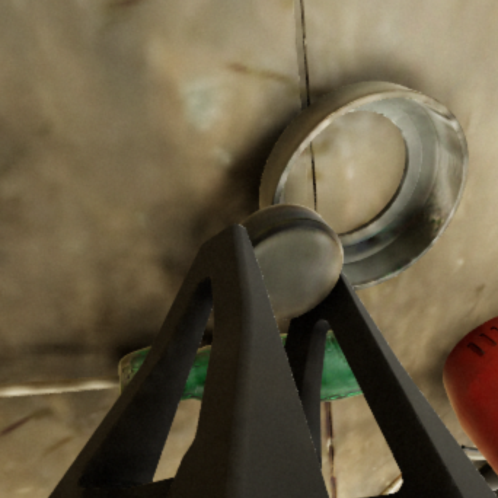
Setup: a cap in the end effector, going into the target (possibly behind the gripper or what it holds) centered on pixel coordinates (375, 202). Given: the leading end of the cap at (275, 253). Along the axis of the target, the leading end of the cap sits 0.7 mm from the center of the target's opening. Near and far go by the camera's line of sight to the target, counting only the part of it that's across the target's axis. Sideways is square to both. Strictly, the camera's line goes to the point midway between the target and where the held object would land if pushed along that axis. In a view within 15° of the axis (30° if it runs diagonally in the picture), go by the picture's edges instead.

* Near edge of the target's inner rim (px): (323, 129)
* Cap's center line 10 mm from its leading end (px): (289, 274)
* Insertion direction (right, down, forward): [-0.37, -0.53, 0.77]
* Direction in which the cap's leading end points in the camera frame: [-0.36, -0.53, 0.77]
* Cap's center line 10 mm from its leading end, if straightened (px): (289, 274)
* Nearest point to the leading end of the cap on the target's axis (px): (376, 203)
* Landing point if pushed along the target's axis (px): (275, 252)
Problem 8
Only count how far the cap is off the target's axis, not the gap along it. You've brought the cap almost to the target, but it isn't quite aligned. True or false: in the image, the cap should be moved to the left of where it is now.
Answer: False
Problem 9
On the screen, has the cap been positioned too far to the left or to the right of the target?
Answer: It has been positioned too far to the left.
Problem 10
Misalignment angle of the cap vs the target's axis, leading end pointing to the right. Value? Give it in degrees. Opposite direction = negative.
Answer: 0.6
